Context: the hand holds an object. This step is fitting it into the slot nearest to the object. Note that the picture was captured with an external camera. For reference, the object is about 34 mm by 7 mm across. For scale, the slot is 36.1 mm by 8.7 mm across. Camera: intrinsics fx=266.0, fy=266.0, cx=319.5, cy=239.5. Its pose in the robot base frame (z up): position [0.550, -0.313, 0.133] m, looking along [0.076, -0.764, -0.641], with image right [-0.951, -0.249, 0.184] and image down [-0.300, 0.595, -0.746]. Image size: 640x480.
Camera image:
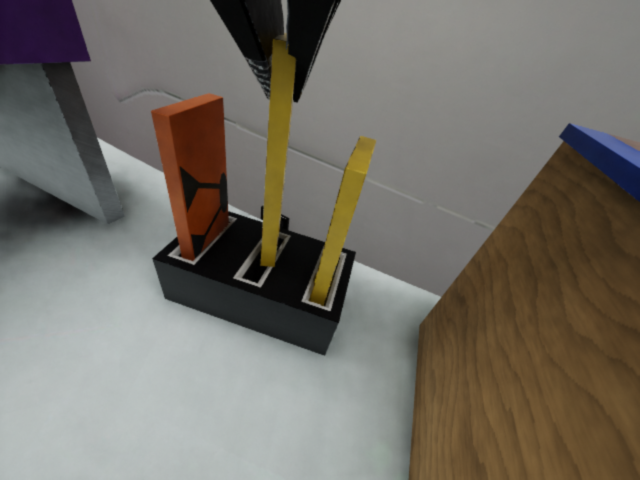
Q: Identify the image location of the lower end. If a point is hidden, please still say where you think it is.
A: (271, 244)

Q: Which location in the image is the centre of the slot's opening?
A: (265, 254)

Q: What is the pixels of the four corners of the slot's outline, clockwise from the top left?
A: (269, 231), (286, 236), (259, 283), (238, 276)

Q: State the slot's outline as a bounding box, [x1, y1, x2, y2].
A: [238, 231, 286, 283]

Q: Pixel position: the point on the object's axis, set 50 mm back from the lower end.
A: (278, 157)

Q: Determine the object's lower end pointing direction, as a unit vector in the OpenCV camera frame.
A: [-0.18, 0.76, 0.63]

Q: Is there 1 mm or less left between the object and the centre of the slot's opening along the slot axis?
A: Yes

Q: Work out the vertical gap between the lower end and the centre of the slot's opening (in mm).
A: 0.6 mm

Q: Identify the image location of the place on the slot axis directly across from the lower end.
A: (265, 253)

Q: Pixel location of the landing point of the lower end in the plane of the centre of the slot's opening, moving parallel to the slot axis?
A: (270, 245)

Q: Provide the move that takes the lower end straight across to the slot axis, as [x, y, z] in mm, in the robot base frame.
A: [-0.1, 8.1, 0.0]

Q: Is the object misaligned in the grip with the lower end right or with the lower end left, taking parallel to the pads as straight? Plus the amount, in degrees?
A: 0°

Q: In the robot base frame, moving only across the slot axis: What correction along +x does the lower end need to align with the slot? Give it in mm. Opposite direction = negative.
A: -0.1

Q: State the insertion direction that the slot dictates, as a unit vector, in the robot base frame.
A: [0.00, 0.00, -1.00]

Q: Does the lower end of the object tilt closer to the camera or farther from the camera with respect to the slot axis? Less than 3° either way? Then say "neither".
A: neither

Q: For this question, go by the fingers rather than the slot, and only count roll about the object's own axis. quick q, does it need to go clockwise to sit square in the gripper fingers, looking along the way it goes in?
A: yes

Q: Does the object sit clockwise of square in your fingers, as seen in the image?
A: No

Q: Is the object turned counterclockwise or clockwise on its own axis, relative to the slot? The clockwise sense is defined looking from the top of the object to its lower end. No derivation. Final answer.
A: Counterclockwise

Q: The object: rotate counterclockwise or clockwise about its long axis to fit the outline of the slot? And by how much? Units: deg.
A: Clockwise, 17°

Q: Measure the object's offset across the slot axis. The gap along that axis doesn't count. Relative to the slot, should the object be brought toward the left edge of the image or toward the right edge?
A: It should be brought toward the left edge.

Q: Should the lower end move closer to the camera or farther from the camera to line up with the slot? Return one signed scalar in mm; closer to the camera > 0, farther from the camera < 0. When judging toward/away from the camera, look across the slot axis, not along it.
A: 7.6

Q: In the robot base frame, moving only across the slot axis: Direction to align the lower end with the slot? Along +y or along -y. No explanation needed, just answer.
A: +y

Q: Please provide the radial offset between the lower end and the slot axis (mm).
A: 8.1 mm
